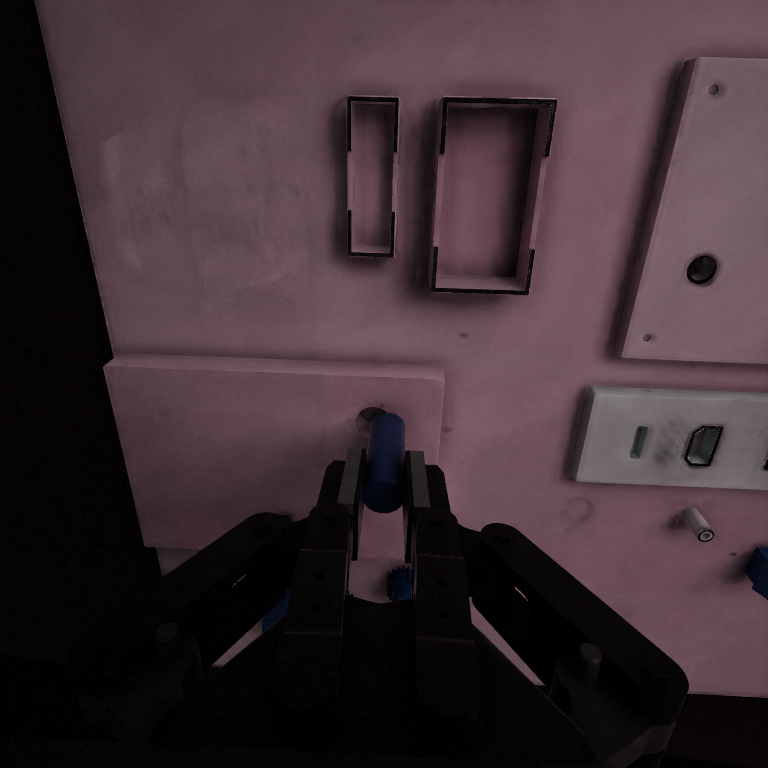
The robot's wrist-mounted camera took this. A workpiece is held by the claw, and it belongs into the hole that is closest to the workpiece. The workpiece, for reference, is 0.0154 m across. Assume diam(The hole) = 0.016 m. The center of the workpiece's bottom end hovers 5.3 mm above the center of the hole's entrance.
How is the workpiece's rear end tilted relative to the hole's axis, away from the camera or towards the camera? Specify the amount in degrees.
0°

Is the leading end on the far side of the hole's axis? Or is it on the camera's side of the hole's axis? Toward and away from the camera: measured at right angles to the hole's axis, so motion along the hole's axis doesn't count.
camera's side

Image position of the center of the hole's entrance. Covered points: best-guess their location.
[373, 423]

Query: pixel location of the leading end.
[388, 427]

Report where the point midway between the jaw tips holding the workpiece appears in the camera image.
[384, 481]

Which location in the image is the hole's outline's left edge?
[355, 421]

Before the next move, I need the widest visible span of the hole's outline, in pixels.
36 px

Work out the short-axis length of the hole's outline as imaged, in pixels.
31 px

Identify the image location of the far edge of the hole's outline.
[372, 438]

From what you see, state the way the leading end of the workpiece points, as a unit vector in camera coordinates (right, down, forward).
[0.04, -0.43, 0.90]

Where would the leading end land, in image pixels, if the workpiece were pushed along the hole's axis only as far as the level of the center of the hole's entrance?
[388, 421]

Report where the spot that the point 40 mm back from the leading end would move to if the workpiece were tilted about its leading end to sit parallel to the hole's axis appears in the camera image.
[384, 482]
